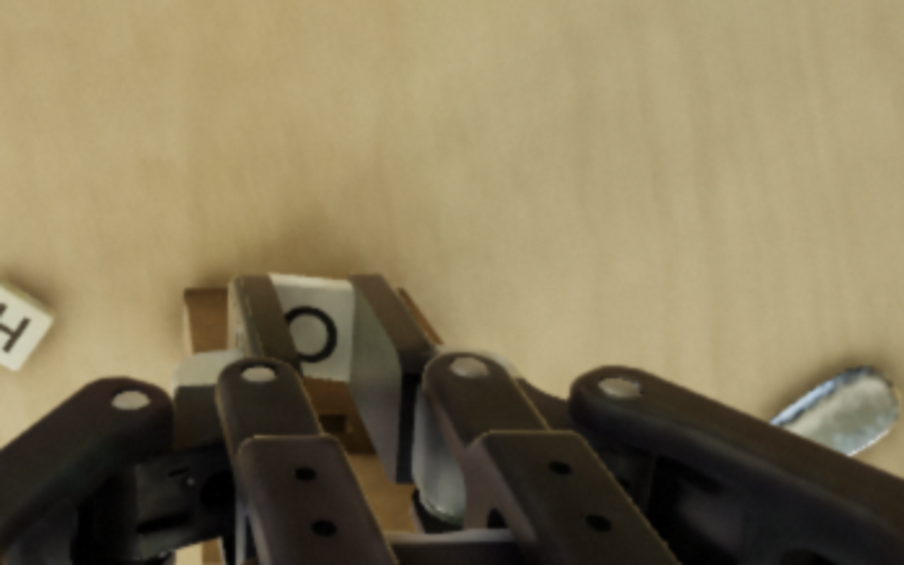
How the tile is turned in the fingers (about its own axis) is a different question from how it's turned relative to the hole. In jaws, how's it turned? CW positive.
+17°
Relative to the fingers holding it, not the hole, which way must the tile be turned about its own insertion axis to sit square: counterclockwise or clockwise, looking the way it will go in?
Counterclockwise
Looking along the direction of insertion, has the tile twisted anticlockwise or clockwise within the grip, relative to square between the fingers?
clockwise
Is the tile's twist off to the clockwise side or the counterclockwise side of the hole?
clockwise
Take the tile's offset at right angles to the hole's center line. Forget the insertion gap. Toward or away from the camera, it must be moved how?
Toward the camera
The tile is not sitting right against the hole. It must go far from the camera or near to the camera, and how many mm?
Near to the camera, by 5 mm.
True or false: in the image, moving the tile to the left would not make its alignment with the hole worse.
True
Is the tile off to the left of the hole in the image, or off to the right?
It's off to the right.
